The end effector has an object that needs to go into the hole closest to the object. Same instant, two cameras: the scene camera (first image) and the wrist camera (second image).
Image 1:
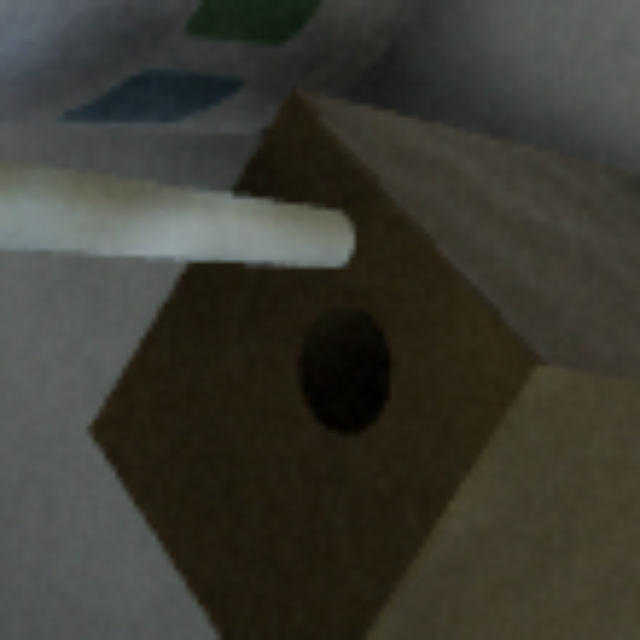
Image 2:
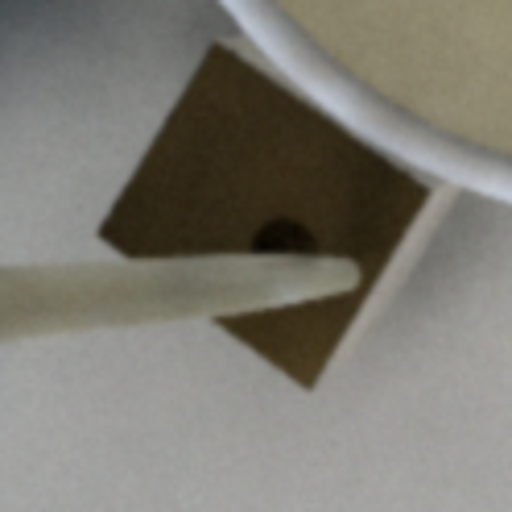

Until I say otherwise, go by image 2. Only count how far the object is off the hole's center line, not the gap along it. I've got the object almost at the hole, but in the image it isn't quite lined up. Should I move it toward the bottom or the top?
top
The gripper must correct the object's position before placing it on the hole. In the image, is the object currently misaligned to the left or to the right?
To the right
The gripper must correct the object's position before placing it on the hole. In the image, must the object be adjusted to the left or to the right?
To the left
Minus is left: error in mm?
7.4 mm
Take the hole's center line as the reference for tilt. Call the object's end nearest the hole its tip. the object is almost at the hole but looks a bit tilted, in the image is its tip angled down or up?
its tip is angled down.
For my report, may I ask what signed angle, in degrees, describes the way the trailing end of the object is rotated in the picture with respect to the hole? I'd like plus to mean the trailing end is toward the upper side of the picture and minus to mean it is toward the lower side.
+5°
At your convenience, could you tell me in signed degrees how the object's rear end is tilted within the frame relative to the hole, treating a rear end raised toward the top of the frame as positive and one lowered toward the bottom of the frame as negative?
+5°
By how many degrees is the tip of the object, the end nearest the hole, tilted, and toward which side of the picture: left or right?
3° to the right
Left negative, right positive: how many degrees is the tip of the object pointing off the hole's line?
3°
